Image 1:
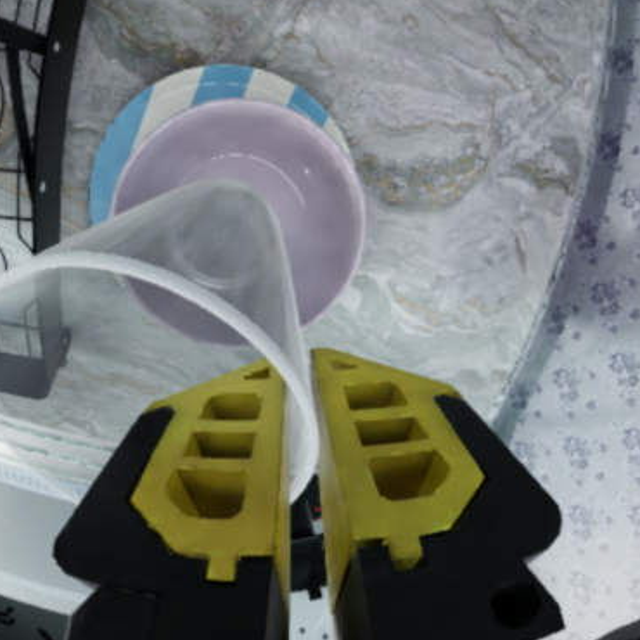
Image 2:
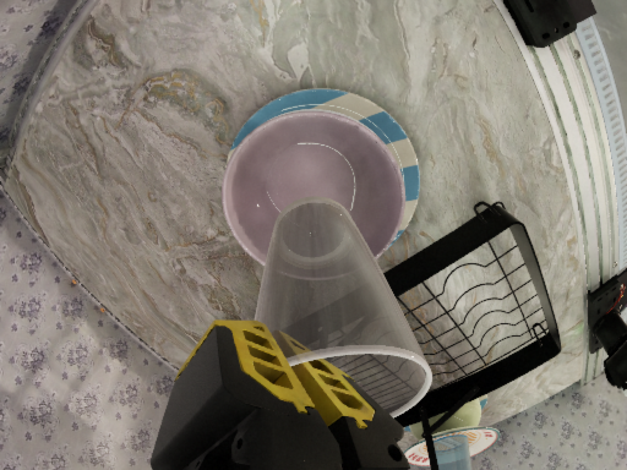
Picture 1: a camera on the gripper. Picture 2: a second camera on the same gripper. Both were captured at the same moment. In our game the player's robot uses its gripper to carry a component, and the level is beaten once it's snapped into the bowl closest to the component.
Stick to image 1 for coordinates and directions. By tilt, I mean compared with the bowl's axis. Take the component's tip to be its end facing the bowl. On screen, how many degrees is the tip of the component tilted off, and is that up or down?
3°, up
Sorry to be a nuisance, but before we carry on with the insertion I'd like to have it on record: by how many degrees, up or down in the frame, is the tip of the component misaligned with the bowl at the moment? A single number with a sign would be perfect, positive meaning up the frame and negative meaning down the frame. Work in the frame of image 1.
+3°
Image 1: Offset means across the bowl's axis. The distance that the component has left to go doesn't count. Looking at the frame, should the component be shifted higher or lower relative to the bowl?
Lower
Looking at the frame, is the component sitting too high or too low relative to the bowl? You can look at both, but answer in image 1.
Too high
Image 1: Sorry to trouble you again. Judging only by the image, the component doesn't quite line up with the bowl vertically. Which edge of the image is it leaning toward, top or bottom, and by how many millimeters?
Top, 6.0 mm
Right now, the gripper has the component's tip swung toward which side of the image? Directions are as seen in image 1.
Right
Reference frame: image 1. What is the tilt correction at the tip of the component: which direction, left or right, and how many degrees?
Left, 9°
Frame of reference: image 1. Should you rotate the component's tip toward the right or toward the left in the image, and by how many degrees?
Toward the left, 9°
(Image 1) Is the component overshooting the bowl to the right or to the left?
left
